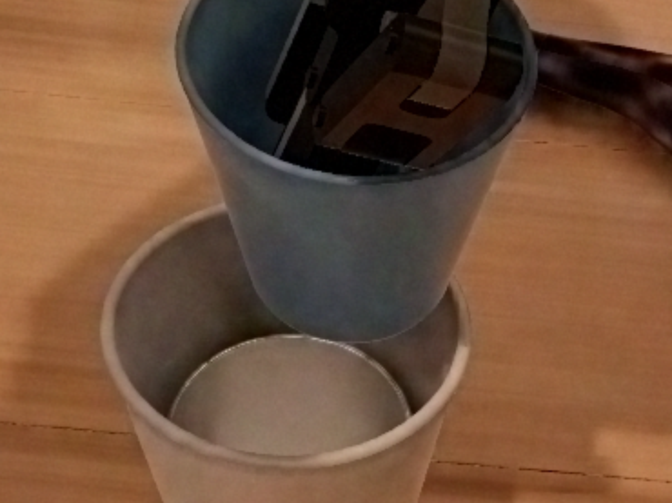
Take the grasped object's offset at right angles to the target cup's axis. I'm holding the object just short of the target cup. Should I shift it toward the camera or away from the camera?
I should shift it toward the camera.
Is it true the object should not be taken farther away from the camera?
Yes
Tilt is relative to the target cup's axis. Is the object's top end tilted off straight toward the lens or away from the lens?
Toward the lens, 3 degrees.
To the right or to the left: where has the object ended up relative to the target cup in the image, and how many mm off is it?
To the right, 16 mm
